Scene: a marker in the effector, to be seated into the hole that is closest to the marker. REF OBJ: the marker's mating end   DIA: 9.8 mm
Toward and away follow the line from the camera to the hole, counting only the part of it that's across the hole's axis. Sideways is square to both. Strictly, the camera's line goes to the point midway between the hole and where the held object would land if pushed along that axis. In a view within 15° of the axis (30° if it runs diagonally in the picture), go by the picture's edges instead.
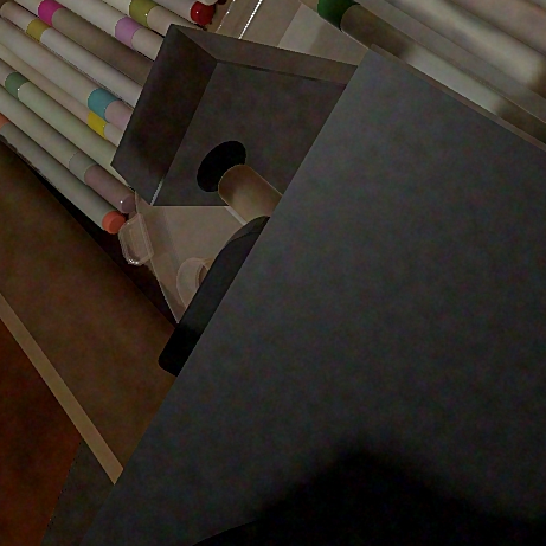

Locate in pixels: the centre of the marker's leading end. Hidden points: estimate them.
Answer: (233, 180)

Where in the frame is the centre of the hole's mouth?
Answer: (221, 166)

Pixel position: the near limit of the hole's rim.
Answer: (207, 153)

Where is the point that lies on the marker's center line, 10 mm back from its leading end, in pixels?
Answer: (259, 204)

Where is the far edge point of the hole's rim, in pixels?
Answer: (235, 178)

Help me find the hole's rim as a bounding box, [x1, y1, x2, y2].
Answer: [197, 140, 245, 191]

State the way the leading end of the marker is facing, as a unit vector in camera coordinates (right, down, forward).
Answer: [-0.63, -0.54, 0.56]

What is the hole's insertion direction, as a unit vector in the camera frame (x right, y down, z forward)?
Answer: [-0.64, -0.55, 0.54]

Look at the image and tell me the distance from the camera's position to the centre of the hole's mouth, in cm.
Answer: 20.8 cm

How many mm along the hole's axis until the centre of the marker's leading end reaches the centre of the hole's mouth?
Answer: 12.5 mm

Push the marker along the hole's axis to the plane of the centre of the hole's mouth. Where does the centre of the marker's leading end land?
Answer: (201, 151)

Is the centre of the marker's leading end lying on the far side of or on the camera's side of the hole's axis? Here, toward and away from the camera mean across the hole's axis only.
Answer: camera's side

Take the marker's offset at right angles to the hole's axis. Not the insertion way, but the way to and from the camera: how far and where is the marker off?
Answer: 9.7 mm too close to the camera
